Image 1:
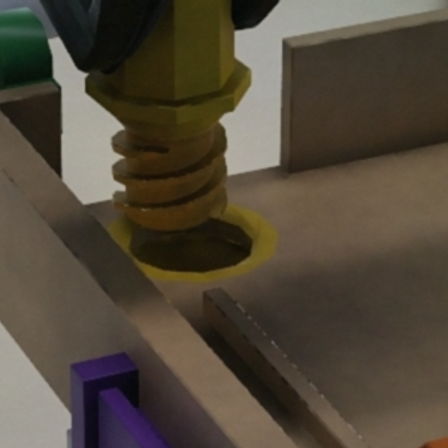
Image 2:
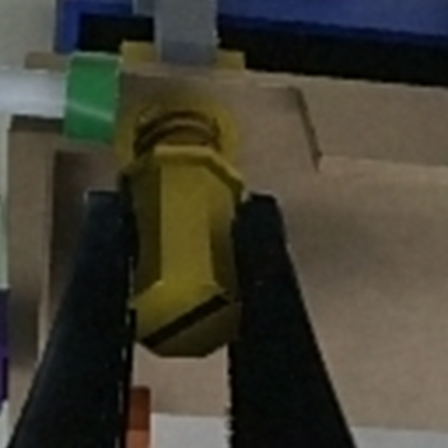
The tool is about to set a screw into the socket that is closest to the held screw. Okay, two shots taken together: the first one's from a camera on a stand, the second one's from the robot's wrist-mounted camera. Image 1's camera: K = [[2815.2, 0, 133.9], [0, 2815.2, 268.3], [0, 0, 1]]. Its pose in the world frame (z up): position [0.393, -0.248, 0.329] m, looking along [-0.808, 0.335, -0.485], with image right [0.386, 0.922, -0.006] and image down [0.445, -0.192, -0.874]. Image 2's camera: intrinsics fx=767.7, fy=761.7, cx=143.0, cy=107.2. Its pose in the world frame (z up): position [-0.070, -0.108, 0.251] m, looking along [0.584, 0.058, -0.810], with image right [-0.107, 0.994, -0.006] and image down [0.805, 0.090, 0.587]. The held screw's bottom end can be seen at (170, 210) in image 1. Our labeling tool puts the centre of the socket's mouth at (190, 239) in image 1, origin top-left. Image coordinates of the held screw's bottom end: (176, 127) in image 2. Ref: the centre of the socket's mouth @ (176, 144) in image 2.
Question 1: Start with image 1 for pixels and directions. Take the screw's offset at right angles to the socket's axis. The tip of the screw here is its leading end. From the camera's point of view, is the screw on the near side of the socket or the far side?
The far side.
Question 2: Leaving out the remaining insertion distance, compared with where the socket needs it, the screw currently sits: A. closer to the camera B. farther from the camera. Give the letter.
B
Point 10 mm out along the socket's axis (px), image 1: (191, 183)
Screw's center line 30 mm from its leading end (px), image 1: (167, 38)
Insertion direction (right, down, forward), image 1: [0.01, 0.87, 0.49]
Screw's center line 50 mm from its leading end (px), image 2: (183, 311)
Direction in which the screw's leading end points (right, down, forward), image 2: [0.01, -0.58, 0.81]
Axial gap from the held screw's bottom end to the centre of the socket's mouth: 2.3 mm
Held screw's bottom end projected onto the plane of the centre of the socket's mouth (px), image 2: (176, 121)
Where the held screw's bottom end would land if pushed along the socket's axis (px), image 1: (170, 223)
